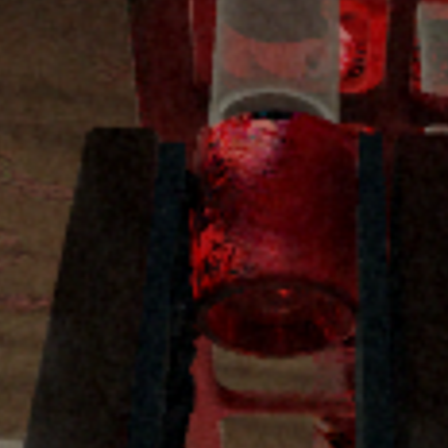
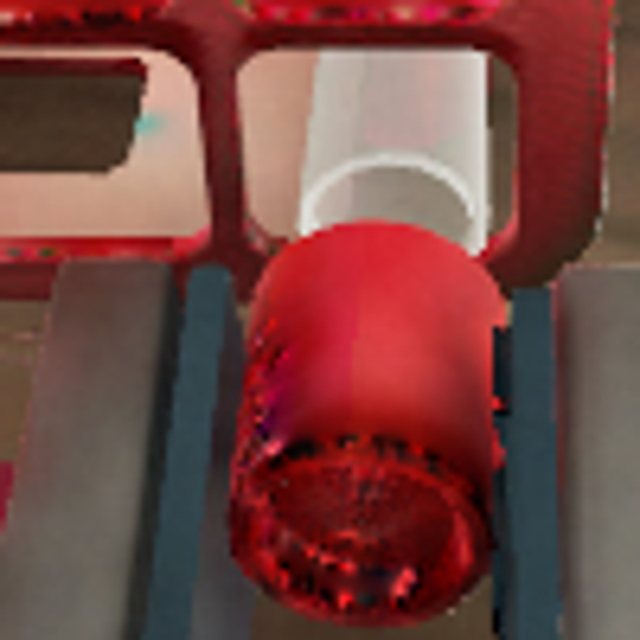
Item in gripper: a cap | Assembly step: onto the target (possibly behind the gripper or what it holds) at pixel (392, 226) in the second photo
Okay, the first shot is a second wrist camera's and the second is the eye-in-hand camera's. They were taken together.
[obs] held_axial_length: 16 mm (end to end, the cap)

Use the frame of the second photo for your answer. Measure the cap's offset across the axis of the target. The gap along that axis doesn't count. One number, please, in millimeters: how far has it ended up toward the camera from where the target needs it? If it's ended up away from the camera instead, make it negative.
-2.2 mm
